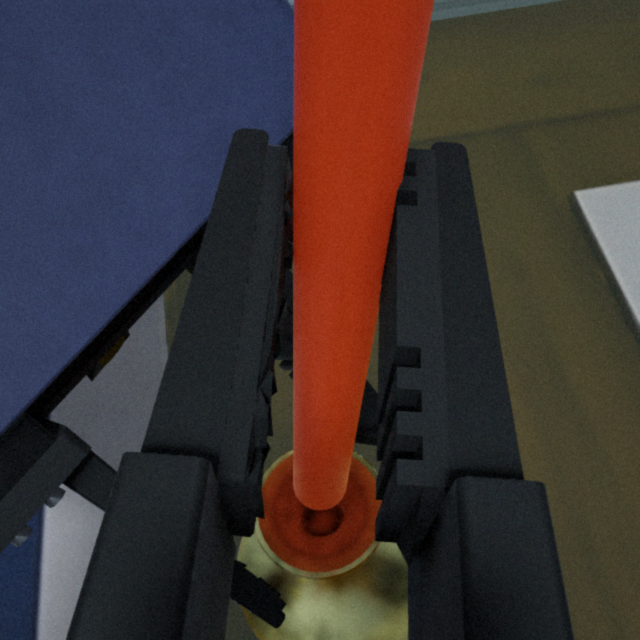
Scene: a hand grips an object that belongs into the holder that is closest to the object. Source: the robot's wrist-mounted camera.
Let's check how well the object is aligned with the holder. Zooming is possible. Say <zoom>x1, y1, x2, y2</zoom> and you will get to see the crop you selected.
<zoom>210, 320, 530, 640</zoom>
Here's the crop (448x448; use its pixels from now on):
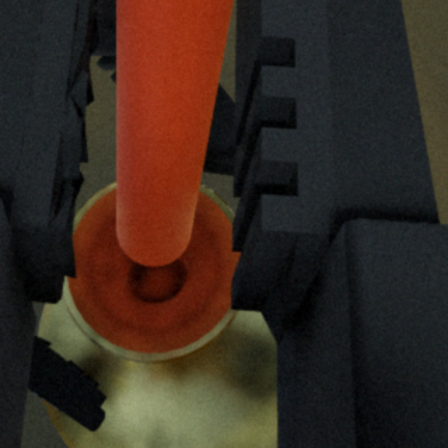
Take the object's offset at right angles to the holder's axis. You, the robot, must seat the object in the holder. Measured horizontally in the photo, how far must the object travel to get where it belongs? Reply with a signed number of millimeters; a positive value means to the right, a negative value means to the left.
-1 mm
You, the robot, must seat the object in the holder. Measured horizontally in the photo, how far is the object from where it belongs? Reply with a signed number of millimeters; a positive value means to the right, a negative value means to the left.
+1 mm
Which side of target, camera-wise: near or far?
Near.
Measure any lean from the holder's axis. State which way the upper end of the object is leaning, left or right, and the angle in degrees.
Right, 6 degrees
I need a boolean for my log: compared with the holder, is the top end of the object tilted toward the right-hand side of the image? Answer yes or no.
yes
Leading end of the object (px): (153, 231)
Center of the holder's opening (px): (153, 261)
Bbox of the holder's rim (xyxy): [70, 181, 237, 349]
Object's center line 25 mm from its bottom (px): (159, 167)
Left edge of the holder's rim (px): (70, 280)
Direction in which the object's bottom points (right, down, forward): [-0.03, 0.55, 0.83]
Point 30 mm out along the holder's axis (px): (140, 204)
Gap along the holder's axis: 27 mm
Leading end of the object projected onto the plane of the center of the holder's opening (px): (163, 279)
